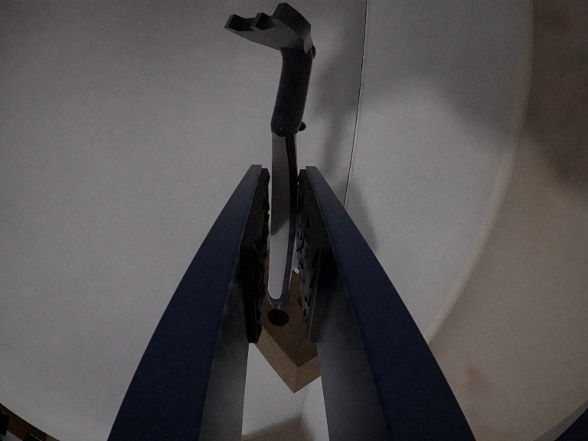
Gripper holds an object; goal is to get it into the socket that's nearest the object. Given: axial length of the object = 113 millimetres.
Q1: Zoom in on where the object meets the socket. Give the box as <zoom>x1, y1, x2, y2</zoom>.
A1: <zoom>230, 230, 350, 350</zoom>
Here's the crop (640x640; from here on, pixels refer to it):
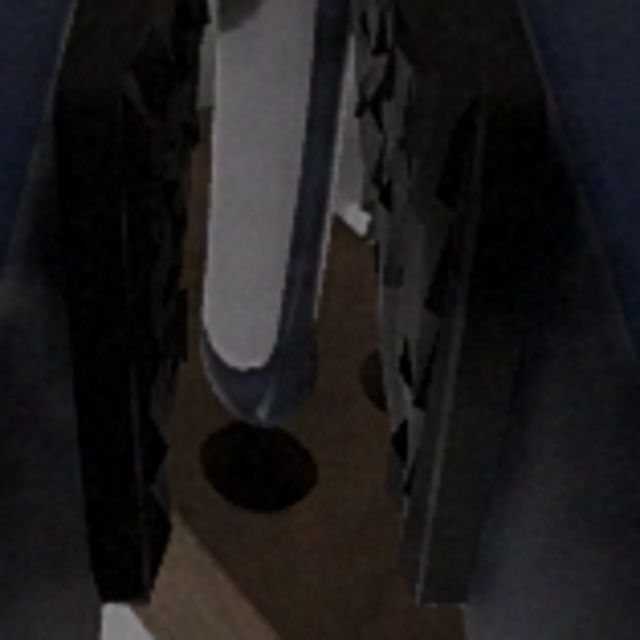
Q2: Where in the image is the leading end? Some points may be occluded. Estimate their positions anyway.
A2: (259, 390)
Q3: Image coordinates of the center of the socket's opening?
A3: (258, 464)
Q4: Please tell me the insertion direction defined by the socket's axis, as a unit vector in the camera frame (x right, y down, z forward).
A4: [-0.05, 0.87, 0.49]
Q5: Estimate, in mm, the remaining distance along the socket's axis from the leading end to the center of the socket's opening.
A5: 11 mm
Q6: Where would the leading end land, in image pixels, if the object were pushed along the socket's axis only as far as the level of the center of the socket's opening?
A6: (258, 464)
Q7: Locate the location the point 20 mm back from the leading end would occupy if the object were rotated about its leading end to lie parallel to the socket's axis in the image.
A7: (262, 223)
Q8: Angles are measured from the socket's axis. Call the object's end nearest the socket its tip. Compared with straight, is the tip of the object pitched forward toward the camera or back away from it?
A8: The tip is pitched back away from the camera.
